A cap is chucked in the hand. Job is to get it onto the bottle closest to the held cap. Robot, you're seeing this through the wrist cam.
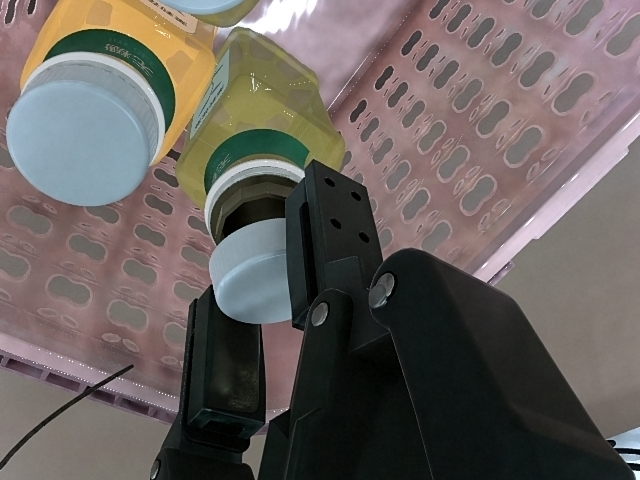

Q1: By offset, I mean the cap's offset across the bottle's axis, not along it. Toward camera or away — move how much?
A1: 2.1 mm toward the camera.

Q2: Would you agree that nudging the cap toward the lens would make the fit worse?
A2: No

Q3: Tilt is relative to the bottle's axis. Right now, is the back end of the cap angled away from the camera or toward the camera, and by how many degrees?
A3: Away from the camera, 18.5 degrees

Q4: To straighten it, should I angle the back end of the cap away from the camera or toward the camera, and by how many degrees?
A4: Toward the camera, 18.5 degrees

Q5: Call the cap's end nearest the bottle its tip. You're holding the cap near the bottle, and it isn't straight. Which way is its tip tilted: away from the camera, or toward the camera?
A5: toward

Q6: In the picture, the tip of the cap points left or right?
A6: left

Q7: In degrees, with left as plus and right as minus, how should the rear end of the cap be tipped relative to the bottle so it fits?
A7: +6.8°
